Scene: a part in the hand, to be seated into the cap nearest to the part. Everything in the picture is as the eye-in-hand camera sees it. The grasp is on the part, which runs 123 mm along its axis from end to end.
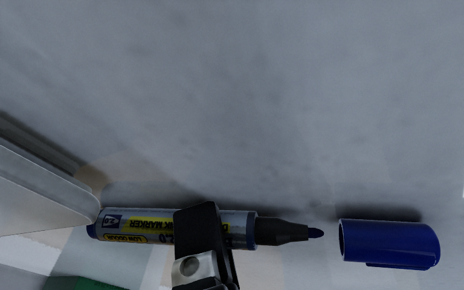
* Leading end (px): [324, 233]
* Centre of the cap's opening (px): [341, 239]
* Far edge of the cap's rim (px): [339, 239]
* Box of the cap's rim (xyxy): [338, 223, 343, 255]
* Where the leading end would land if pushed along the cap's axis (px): [340, 234]
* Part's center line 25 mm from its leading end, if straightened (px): [268, 230]
